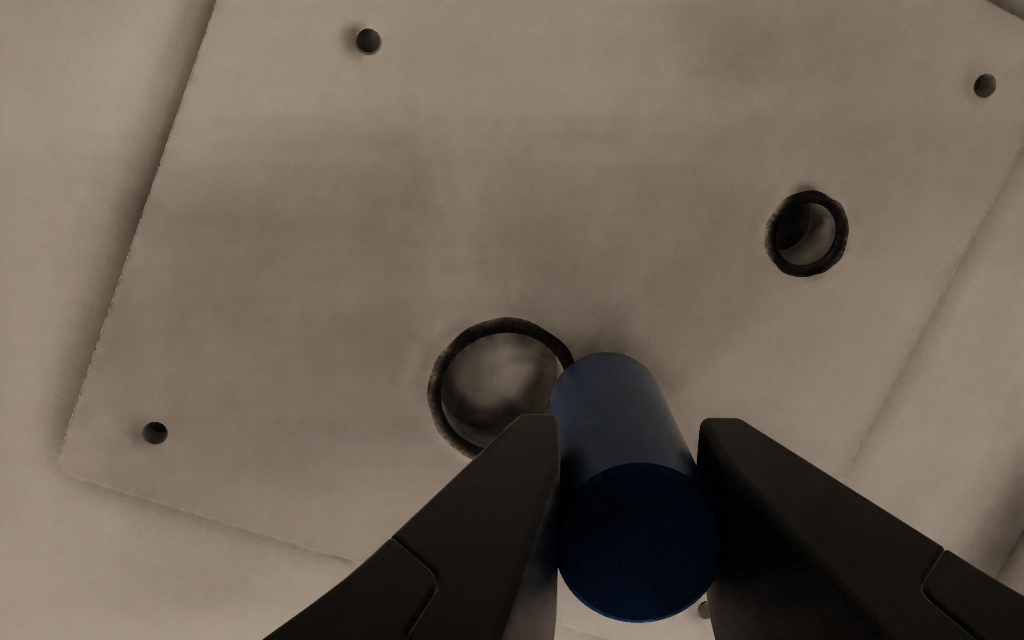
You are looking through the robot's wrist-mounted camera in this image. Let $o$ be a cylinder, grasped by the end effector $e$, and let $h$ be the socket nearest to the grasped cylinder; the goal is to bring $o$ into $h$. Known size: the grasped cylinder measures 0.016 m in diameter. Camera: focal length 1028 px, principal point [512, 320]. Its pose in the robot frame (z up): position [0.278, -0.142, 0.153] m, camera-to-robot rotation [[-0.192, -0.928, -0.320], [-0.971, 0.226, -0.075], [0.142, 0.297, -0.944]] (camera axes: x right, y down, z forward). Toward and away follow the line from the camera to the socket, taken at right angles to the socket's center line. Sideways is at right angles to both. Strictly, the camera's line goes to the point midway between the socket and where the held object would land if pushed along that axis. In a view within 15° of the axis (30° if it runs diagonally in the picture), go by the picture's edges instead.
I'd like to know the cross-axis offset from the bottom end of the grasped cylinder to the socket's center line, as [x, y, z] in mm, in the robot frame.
[2.6, 13.2, 0.0]
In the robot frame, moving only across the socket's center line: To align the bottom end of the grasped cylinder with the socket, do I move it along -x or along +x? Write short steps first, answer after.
Move right ≈ -12.2 mm, along [0.24, -0.97, 0.00]
Move farther from the camera ≈ -5.6 mm, along [-0.97, -0.24, 0.00]
x: -12.2 × 0.24 + -5.6 × -0.97 = 2.5 mm
Answer: +x
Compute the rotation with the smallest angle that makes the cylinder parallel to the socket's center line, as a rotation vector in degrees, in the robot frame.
[8, -9, 0]
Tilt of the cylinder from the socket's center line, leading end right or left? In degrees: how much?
Right, 6°
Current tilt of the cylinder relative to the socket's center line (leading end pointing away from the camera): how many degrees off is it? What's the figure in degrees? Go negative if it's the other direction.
+10
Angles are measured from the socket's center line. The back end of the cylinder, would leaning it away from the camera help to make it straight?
Yes
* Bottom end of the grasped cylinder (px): [605, 406]
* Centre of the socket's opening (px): [504, 393]
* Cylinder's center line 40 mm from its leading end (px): [630, 509]
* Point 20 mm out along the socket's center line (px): [525, 450]
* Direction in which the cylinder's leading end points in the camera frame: [0.03, -0.18, 0.98]
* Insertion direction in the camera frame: [-0.14, -0.30, 0.94]
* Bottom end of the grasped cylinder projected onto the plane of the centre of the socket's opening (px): [594, 388]
